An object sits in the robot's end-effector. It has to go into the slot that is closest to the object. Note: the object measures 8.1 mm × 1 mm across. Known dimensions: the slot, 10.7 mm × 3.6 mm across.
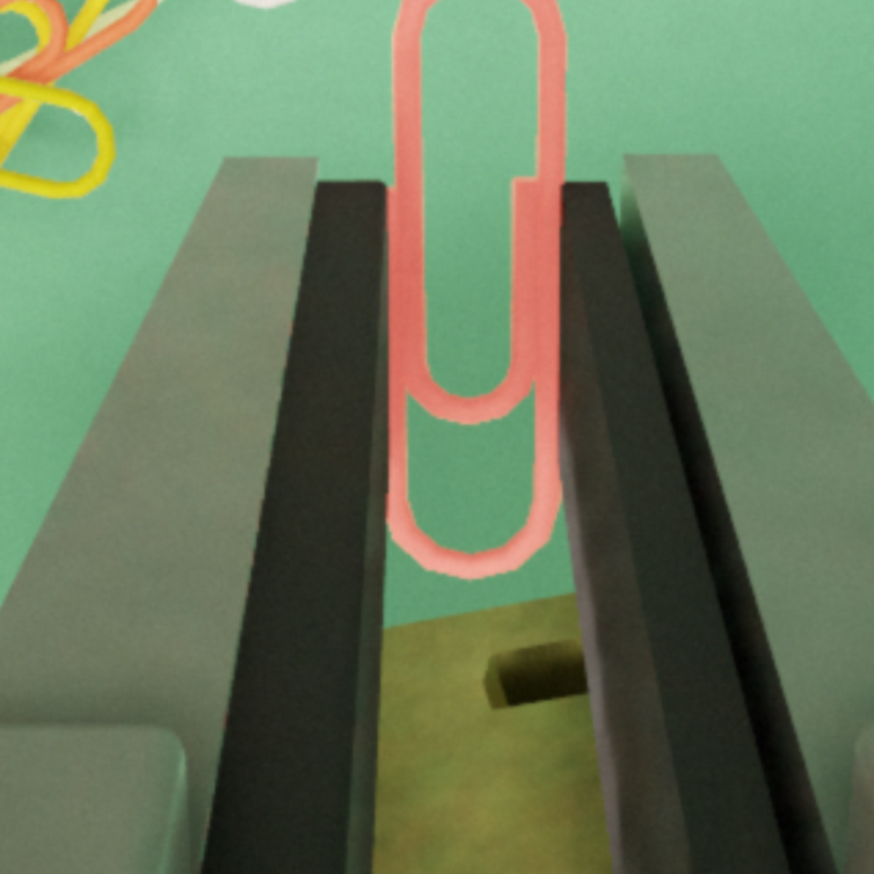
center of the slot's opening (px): (596, 662)
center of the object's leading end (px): (471, 579)
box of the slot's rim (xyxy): [482, 617, 713, 708]
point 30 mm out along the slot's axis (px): (424, 84)
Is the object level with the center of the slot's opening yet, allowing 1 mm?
no
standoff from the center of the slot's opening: 6.1 mm
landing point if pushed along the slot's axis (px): (504, 679)
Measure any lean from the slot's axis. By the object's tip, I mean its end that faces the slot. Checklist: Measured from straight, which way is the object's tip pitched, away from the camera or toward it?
The tip is pitched 15° toward the camera.
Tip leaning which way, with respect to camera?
Toward the camera.
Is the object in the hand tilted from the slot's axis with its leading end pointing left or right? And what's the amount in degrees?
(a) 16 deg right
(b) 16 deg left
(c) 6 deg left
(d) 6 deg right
b
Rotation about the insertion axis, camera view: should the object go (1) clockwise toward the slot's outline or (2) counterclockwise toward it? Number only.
1
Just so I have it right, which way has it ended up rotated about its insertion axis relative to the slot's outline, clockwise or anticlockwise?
Anticlockwise
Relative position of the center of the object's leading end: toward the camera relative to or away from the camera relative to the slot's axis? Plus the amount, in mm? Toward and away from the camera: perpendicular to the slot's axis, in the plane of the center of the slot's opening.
away, 0.8 mm
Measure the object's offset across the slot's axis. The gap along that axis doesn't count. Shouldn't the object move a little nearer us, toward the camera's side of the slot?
Yes
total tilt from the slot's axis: 22 deg
